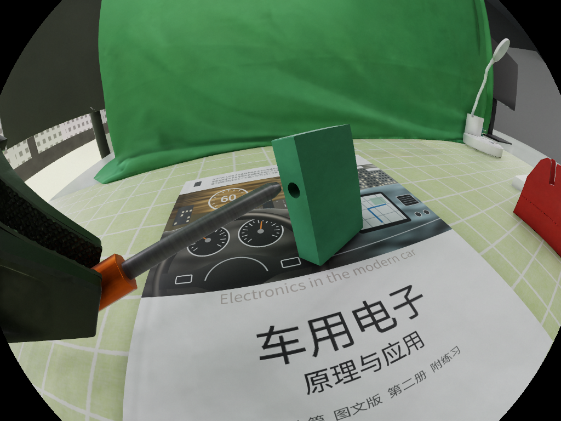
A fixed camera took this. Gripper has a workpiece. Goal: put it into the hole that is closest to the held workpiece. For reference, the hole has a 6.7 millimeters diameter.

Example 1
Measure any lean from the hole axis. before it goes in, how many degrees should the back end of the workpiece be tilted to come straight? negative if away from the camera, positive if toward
+4°

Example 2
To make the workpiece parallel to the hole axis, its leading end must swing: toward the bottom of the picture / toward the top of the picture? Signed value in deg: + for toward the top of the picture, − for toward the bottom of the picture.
-3

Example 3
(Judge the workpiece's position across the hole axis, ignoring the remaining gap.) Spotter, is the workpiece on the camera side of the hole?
Yes
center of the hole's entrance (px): x=293, y=190
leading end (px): x=277, y=186
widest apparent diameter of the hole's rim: 17 px
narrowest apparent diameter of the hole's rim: 10 px
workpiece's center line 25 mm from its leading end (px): x=219, y=218
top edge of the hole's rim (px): x=290, y=182
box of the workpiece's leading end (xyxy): [273, 180, 282, 192]
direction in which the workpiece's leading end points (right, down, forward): [0.76, -0.45, 0.47]
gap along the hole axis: 7.0 mm
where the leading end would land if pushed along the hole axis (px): x=291, y=180
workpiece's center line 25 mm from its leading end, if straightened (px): x=218, y=214
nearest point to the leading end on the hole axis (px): x=280, y=196
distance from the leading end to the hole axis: 4.0 mm
